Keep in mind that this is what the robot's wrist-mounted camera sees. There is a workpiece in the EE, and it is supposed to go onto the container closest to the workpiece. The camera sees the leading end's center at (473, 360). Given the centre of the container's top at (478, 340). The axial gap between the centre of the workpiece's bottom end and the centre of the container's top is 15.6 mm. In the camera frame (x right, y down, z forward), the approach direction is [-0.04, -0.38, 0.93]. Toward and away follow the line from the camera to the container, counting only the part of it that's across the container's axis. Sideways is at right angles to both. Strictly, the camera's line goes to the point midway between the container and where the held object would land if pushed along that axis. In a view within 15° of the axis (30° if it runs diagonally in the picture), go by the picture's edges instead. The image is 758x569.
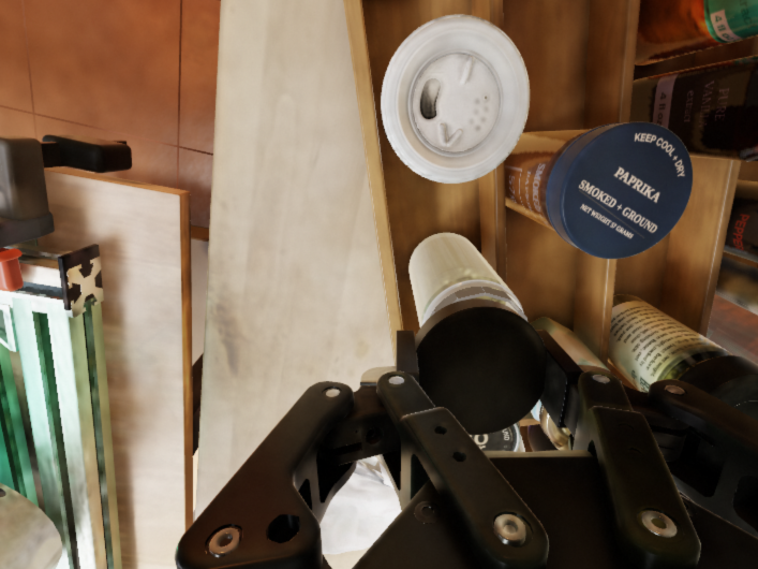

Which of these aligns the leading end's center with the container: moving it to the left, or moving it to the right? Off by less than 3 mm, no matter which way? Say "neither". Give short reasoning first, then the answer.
Leading end at (473, 360), container at (478, 340)
Gap along the axis ≈ 15.6 mm
Pushed straight on, it lands at (465, 341)
Its miss has a component of 12.6 px to the left
Scale that way ≈ 2.34 px/mm
Offset = 12.6 / 2.34 = 5.4 mm
Final answer: Right
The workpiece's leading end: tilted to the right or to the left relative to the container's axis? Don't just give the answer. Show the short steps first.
Leading end at (473, 360)
10 mm back along its center line: (479, 371)
If it were straight, that would be at (478, 375)
The difference has a component of 1.7 px to the right
At about 2.72 px/mm, that's 1.7 / 2.72 = 0.6 mm
Its tail end leans asin(0.6 / 10) = 3° that way, so its leading end points to the left
Final answer: Left
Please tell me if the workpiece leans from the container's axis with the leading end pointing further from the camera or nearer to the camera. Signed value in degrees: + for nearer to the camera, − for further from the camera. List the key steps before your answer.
Leading end at (473, 360)
10 mm back along its center line: (479, 371)
If it were straight, that would be at (478, 375)
The difference has a component of 3.3 px nearer to the camera
At about 2.27 px/mm, that's 3.3 / 2.27 = 1.5 mm
Its tail end leans asin(1.5 / 10) = 9° that way, so its leading end points further from the camera
Final answer: -9
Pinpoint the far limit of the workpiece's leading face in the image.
(496, 413)
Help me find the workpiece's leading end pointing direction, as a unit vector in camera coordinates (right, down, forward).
[-0.04, -0.23, 0.97]
